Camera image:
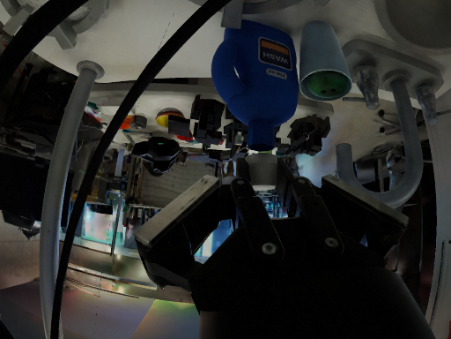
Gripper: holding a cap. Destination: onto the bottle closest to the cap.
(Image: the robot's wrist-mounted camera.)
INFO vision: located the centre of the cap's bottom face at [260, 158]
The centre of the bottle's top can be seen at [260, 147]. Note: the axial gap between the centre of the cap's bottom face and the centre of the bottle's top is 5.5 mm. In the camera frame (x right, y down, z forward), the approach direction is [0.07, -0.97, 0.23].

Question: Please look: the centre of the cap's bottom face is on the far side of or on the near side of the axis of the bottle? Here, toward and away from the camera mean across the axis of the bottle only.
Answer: Far side
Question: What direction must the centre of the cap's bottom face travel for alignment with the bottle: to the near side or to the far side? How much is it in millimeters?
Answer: Near side, 10.2 mm
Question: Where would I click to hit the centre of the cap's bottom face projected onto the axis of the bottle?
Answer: [260, 154]
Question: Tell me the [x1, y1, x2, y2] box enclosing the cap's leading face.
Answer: [244, 152, 277, 163]
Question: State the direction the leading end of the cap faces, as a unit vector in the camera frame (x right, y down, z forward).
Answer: [0.00, -0.96, 0.30]
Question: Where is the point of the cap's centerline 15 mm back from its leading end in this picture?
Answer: [261, 177]
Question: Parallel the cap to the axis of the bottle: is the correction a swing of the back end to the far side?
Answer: Yes
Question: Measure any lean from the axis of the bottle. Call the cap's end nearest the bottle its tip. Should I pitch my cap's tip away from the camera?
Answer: No.
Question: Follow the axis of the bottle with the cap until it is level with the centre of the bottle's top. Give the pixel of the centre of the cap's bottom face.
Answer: [260, 151]
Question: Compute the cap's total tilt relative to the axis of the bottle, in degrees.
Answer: 5°
